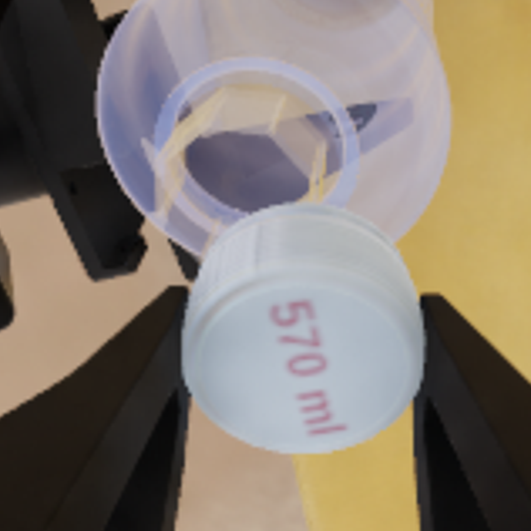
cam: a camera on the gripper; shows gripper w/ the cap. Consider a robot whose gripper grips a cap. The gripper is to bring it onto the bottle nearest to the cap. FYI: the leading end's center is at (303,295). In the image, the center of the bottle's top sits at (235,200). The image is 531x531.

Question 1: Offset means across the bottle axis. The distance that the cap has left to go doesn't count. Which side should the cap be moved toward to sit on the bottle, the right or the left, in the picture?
left
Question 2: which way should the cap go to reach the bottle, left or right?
left
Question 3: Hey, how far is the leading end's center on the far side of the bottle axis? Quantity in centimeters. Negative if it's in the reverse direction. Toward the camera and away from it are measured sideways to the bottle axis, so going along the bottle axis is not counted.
0.67
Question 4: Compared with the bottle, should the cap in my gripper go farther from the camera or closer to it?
It should go closer to the camera.
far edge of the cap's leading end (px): (277,374)
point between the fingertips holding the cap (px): (304,324)
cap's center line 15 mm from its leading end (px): (303,356)
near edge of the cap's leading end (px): (333,203)
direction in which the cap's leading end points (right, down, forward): [0.01, -0.37, 0.93]
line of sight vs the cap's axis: 33.7°
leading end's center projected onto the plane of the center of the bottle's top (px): (310,260)
